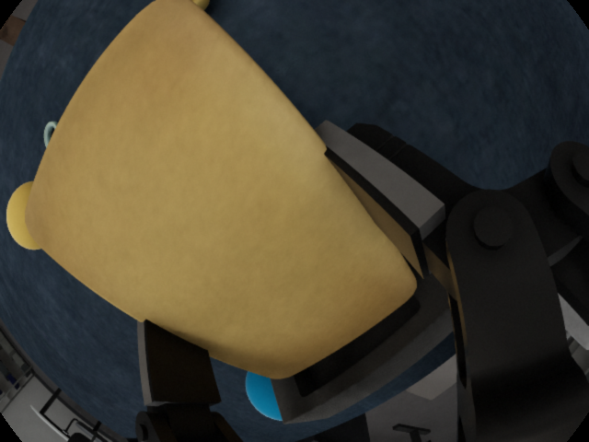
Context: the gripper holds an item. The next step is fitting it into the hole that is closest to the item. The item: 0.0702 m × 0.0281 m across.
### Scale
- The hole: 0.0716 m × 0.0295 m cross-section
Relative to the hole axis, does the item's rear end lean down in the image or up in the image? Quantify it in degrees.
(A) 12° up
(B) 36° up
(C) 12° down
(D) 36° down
A

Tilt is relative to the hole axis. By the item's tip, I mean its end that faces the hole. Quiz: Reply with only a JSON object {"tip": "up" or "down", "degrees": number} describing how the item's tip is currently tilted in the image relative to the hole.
{"tip": "down", "degrees": 12}

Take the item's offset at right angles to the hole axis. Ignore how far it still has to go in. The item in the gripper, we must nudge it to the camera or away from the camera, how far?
Away from the camera, 2 mm.

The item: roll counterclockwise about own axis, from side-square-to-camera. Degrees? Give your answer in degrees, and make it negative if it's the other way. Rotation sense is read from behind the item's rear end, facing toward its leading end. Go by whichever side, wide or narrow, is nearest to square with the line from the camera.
-25

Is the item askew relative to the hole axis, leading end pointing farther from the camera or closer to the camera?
farther

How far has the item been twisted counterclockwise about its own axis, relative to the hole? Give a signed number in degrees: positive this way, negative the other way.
-1
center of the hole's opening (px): [342, 336]
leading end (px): [336, 319]
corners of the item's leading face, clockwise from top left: [276, 331], [382, 253], [416, 295], [287, 380]
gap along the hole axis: 9 mm
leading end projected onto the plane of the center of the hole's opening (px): [348, 322]
